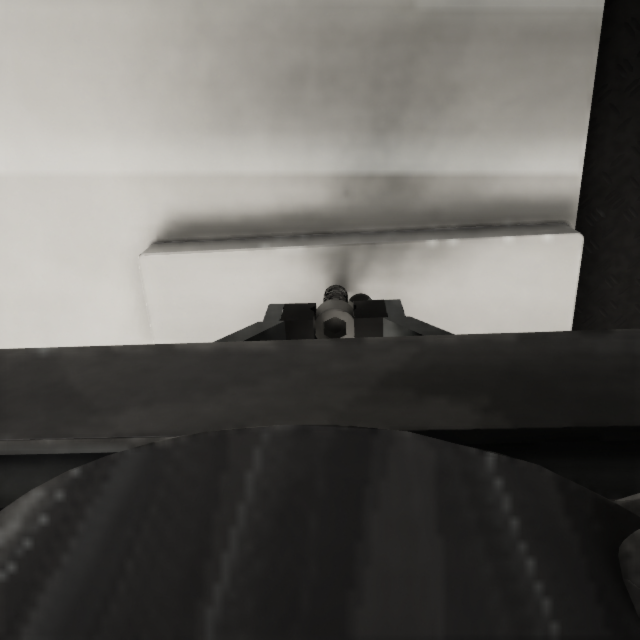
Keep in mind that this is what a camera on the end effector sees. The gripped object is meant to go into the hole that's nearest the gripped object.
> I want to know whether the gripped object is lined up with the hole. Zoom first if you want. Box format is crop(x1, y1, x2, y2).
crop(250, 230, 380, 360)
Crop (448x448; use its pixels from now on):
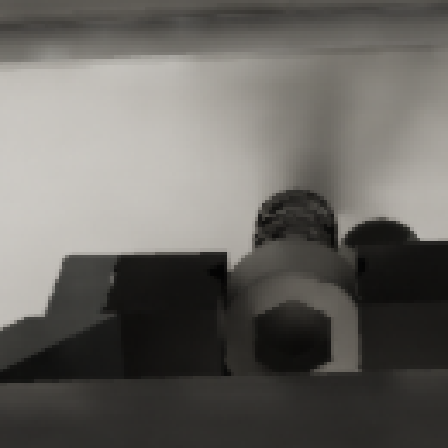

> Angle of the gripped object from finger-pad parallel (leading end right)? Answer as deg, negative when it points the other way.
0

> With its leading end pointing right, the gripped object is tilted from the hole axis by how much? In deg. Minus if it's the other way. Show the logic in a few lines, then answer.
Leading end at x=295, y=226
20 mm back along its center line: x=293, y=302
If it were straight, that would be at x=297, y=301
The difference has a component of 3.8 px left
At about 11.05 px/mm, that's 3.8 / 11.05 = 0.3 mm
Its tail end leans asin(0.3 / 20) = 1° that way, so its leading end points right
Final answer: 1

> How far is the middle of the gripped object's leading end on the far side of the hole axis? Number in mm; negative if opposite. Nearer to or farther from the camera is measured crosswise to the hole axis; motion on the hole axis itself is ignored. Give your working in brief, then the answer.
Leading end at x=295, y=226, hole at x=380, y=261
Gap along the axis ≈ 2.1 mm
Pushed straight in, it lands at x=295, y=219
Its miss has a component of 49.0 px to the near side
Scale that way ≈ 9.2 px/mm
Offset = 49.0 / 9.2 = 5.3 mm
Final answer: -5.3

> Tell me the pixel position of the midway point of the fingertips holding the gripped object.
x=295, y=317

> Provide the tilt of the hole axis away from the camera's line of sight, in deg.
21°
